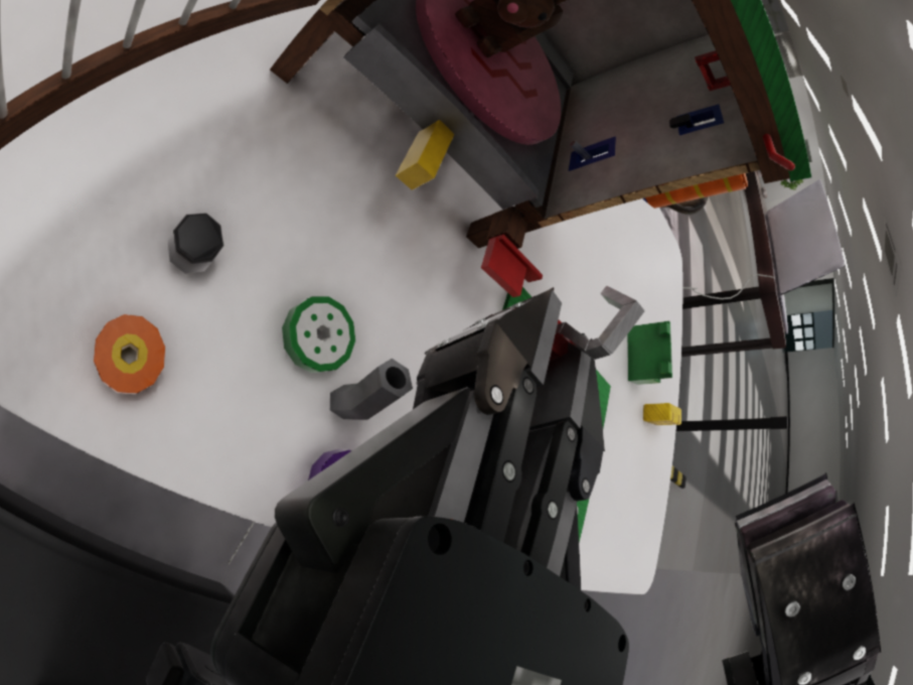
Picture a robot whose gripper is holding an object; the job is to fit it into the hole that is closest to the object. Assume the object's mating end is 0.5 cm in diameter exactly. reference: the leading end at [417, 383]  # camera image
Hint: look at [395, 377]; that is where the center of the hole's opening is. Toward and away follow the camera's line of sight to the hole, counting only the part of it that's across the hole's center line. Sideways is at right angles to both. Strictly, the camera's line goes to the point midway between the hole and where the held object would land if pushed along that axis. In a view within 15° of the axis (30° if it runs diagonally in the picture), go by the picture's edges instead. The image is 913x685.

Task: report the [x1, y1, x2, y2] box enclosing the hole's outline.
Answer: [385, 366, 405, 388]
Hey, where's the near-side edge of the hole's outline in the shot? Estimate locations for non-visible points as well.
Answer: [388, 382]
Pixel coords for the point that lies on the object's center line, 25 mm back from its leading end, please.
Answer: [457, 369]
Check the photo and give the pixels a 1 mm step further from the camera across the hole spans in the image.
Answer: 1.7
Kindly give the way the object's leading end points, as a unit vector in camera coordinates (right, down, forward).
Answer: [-0.71, 0.25, 0.66]
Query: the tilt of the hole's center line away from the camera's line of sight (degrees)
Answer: 42.4°
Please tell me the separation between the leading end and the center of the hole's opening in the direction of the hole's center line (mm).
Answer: 2 mm
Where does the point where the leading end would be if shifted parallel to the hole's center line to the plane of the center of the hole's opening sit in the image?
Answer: [415, 385]
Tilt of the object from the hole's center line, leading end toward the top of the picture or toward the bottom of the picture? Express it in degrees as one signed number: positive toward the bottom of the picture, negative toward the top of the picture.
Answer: -9.7
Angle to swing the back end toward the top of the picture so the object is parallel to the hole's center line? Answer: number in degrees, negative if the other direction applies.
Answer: 9.7
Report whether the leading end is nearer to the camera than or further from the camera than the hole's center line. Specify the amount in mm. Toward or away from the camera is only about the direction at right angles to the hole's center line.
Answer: Further, 7 mm
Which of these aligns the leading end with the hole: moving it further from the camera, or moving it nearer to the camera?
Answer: Nearer
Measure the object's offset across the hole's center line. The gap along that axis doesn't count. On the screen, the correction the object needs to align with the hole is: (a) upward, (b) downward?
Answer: (a) upward
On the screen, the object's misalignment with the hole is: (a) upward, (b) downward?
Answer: (b) downward
